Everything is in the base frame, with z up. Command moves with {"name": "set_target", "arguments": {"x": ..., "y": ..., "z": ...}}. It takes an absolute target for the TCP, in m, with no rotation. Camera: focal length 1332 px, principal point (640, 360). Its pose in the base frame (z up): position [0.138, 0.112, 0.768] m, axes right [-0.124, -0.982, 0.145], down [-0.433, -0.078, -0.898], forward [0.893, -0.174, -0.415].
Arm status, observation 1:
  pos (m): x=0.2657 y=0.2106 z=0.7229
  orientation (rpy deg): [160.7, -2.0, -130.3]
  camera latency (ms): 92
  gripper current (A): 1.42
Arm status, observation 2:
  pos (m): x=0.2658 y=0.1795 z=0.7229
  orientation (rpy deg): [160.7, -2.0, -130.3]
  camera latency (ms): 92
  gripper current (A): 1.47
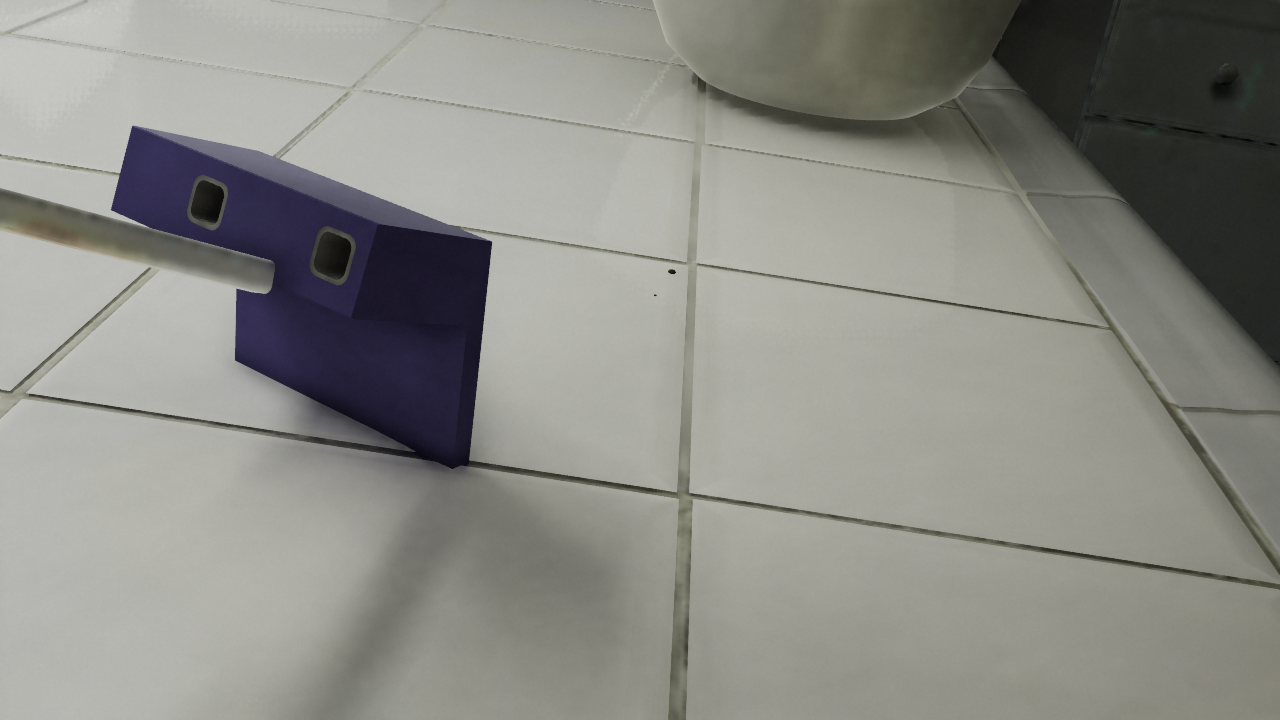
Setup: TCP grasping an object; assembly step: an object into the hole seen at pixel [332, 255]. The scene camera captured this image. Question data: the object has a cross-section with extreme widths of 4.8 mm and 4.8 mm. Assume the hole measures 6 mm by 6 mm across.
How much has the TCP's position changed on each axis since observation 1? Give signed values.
x=0.0001 y=-0.0311 z=0.0000
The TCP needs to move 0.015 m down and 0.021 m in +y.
{"name": "set_target", "arguments": {"x": 0.2658, "y": 0.2005, "z": 0.7079}}
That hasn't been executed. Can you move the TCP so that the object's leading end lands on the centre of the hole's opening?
{"name": "set_target", "arguments": {"x": 0.2631, "y": 0.1696, "z": 0.7280}}
